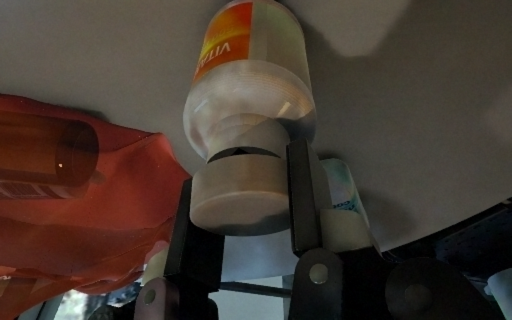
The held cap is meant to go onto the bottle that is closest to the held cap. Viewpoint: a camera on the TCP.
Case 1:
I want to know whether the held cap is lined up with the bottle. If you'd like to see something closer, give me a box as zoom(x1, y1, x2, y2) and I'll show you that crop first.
zoom(150, 110, 340, 300)
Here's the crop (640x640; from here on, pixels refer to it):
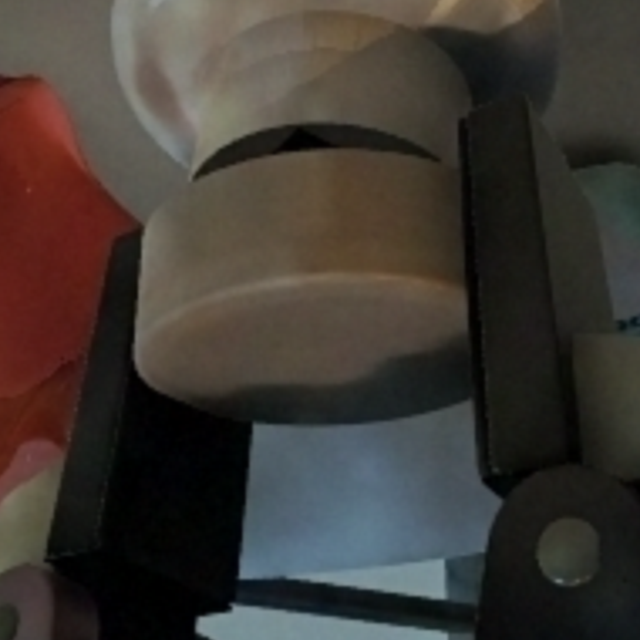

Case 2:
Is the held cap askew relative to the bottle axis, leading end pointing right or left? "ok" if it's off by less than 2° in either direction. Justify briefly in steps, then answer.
Leading end at (330, 251)
10 mm back along its center line: (334, 339)
If it were straight, that would be at (326, 334)
The difference has a component of 8.3 px right
At about 9.96 px/mm, that's 8.3 / 9.96 = 0.8 mm
Its rear end leans asin(0.8 / 10) = 5° that way, so its leading end points left
Answer: left

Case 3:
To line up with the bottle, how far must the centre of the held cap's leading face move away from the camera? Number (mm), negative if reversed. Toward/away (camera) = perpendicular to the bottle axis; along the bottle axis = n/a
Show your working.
Leading end at (330, 251), bottle at (328, 217)
Gap along the axis ≈ 4.5 mm
Pushed straight on, it lands at (332, 217)
Its miss has a component of 0.2 px farther from the camera
Scale that way ≈ 5.42 px/mm
Offset = 0.2 / 5.42 = 0.0 mm
Answer: 0.0

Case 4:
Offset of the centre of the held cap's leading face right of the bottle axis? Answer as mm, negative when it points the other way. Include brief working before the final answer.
Leading end at (330, 251), bottle at (328, 217)
Gap along the axis ≈ 4.5 mm
Pushed straight on, it lands at (332, 217)
Its miss has a component of 4.3 px right
Scale that way ≈ 9.14 px/mm
Offset = 4.3 / 9.14 = 0.5 mm
Answer: 0.5
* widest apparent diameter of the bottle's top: 285 px
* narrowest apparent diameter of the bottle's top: 170 px
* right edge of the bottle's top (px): (470, 224)
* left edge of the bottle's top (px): (185, 209)
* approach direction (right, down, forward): [0.03, -0.77, 0.63]
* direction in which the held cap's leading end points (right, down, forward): [-0.05, -0.84, 0.54]
